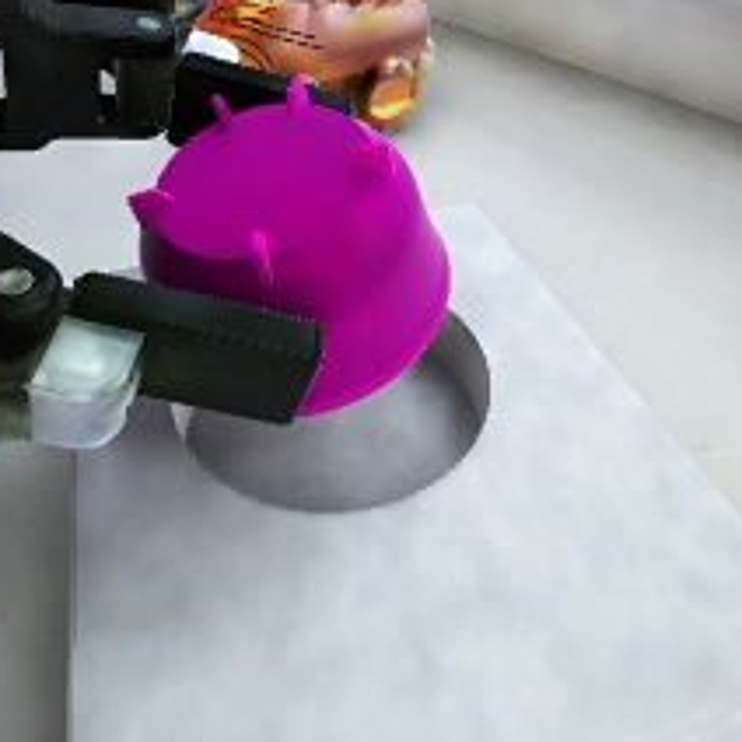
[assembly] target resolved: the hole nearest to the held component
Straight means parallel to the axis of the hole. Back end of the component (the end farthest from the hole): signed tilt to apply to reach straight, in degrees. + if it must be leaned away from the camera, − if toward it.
10.2°

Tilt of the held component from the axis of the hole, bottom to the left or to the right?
Right

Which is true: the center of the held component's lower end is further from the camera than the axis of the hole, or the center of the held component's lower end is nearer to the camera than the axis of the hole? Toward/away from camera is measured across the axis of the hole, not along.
Further

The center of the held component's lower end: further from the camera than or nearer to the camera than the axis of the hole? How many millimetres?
Further, 11 mm
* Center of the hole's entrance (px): (331, 370)
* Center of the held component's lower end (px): (303, 286)
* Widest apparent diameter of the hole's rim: 319 px
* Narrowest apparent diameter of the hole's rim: 241 px
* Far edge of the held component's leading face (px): (296, 189)
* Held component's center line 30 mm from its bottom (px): (264, 179)
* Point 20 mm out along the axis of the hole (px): (328, 295)
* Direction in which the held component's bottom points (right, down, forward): [0.19, 0.70, 0.69]
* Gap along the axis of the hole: 14 mm
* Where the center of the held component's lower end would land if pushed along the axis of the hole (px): (306, 335)
